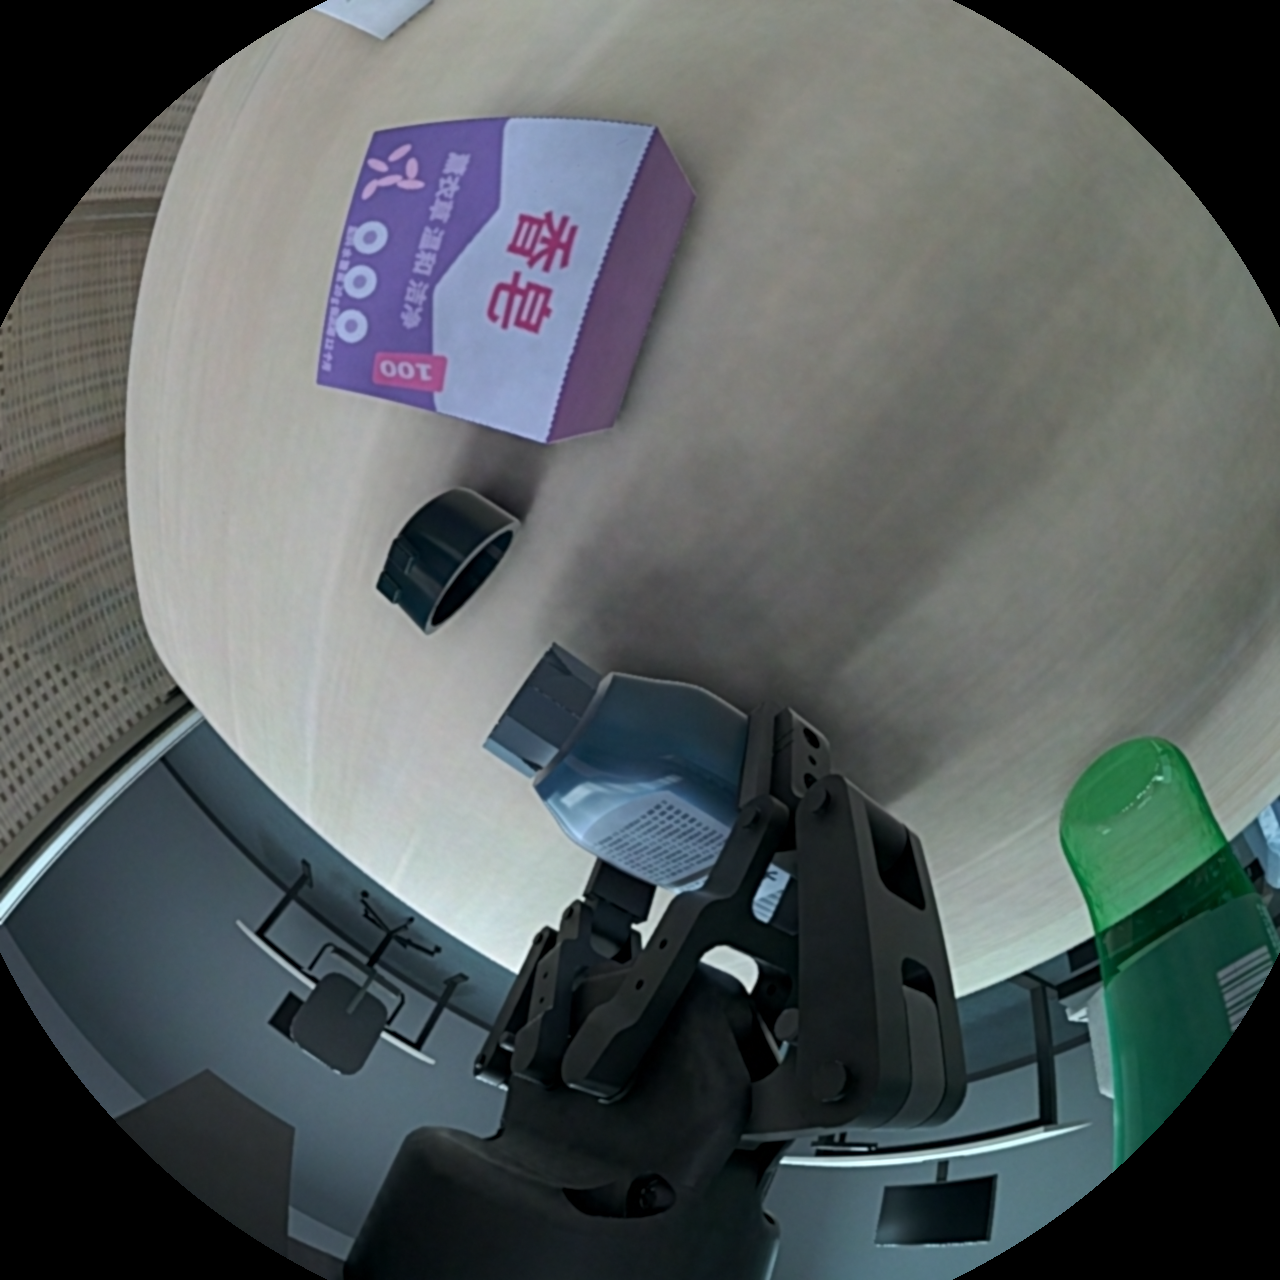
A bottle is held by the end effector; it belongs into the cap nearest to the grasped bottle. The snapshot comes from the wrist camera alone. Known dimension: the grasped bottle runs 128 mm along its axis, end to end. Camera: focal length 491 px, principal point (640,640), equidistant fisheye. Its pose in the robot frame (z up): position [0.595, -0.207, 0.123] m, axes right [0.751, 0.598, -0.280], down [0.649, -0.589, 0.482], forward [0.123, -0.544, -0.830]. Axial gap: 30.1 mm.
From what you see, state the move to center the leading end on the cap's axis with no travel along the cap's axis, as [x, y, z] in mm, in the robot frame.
[-0.2, 11.5, -11.2]
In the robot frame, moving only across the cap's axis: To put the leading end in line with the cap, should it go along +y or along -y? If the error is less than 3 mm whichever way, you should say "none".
+y
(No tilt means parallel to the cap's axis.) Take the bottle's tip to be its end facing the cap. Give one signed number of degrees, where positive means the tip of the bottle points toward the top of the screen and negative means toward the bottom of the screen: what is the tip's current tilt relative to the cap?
-4
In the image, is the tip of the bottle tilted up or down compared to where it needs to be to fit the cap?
down
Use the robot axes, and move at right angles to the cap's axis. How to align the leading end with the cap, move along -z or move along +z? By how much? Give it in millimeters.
11 mm -z
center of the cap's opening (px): (472,578)
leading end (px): (517,693)
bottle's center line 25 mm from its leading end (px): (590,744)
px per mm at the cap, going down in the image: 3.6
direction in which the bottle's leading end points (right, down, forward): [-0.79, -0.59, -0.16]
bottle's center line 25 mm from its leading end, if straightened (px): (587,749)
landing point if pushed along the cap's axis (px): (435,622)
